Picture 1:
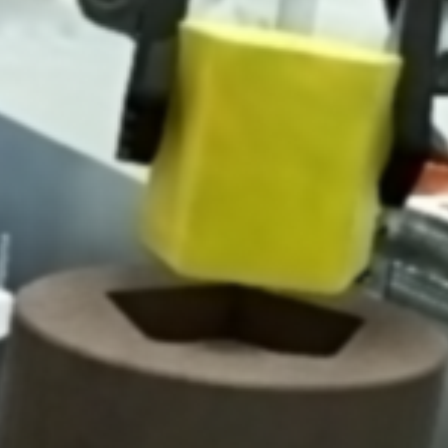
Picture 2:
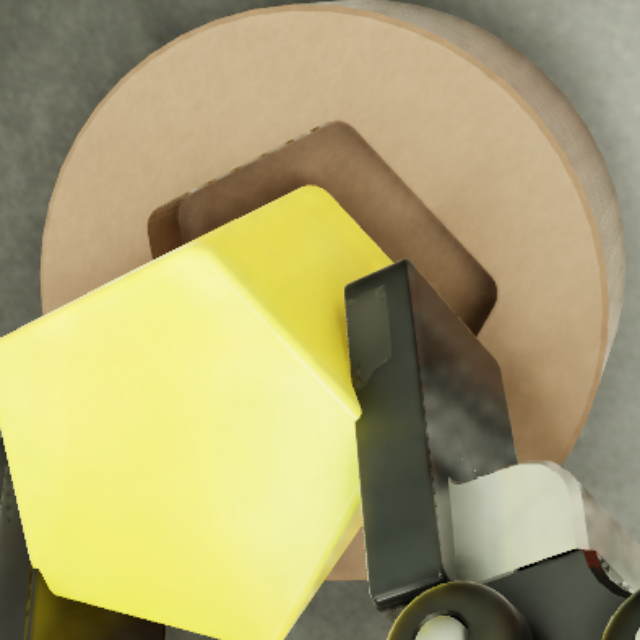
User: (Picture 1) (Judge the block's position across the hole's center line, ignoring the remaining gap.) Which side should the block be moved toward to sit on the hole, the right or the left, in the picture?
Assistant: left
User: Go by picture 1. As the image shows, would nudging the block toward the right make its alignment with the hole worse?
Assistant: Yes
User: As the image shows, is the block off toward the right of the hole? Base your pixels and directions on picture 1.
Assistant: Yes
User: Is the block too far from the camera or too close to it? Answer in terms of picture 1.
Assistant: Too far from the camera, by 3.6 mm.
